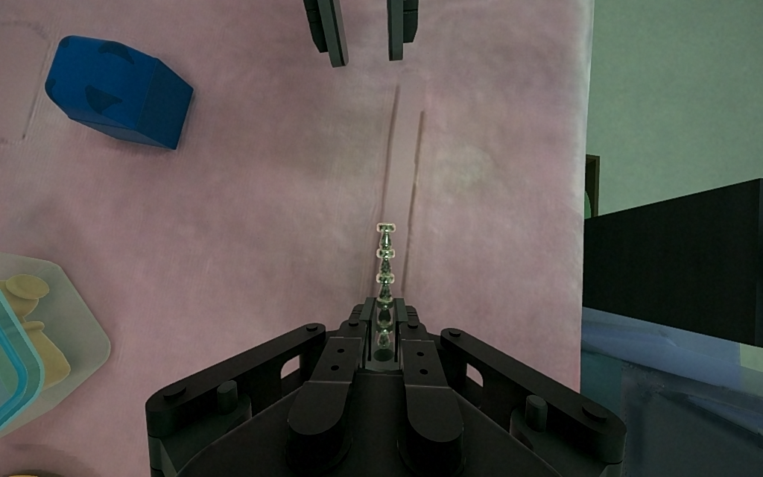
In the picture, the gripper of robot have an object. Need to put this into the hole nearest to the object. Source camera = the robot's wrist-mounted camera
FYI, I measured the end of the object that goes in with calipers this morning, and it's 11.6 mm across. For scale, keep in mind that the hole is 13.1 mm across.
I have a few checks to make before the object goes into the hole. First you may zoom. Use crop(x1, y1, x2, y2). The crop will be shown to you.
crop(310, 290, 430, 410)
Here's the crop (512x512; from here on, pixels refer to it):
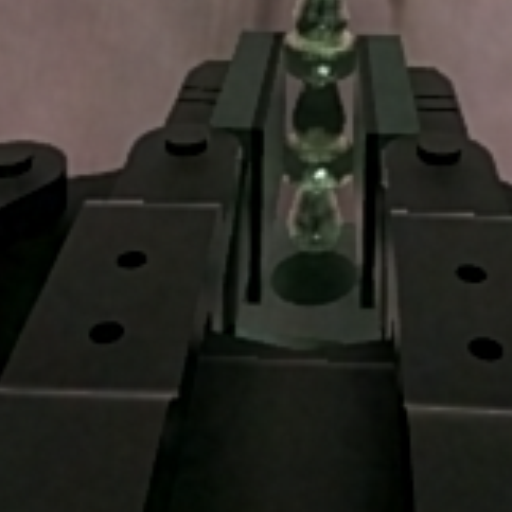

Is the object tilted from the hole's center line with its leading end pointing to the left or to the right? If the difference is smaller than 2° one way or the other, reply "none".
left

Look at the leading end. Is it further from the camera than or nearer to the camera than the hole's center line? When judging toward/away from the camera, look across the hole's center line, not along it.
further

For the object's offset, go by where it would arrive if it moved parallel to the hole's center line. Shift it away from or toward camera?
Toward
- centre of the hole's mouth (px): (313, 276)
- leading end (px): (314, 242)
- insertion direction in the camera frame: [0.07, 0.99, 0.15]
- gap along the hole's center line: 2 mm
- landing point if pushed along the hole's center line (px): (315, 255)
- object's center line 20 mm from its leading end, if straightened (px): (304, 121)
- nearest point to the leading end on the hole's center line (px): (312, 263)
